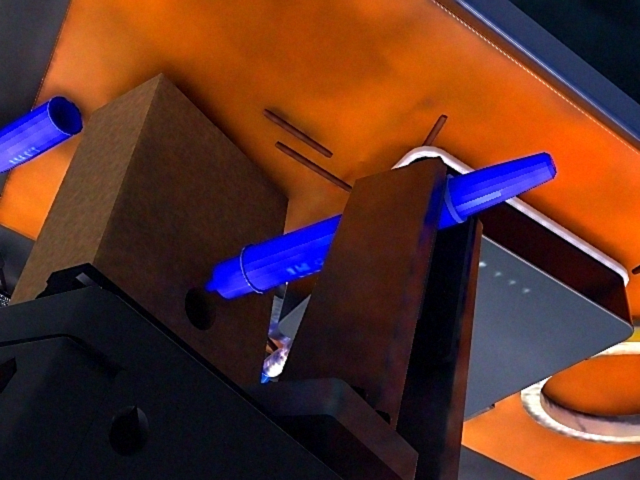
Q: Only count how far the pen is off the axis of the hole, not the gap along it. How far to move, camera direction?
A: 3 mm toward the camera.
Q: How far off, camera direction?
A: 3 mm too far from the camera.
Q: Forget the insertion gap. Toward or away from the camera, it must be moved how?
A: Toward the camera
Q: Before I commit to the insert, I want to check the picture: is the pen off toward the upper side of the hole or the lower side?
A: It's off toward the upper side in the picture.
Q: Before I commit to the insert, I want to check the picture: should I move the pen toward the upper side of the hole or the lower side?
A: Move it toward the lower side in the picture.
